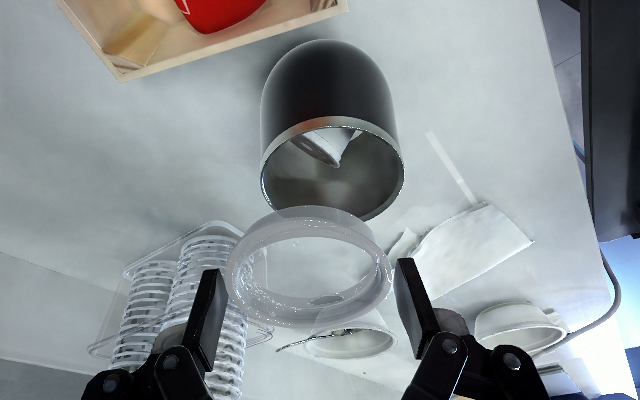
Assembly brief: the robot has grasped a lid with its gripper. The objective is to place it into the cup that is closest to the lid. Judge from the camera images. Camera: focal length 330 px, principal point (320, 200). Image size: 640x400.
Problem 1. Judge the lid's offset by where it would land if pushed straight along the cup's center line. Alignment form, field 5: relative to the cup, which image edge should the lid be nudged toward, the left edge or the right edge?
Right edge

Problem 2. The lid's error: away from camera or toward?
Away from the camera.

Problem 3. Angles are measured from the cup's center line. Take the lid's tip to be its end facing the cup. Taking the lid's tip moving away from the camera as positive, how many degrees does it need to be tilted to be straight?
-8°

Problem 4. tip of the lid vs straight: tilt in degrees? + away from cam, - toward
+8°
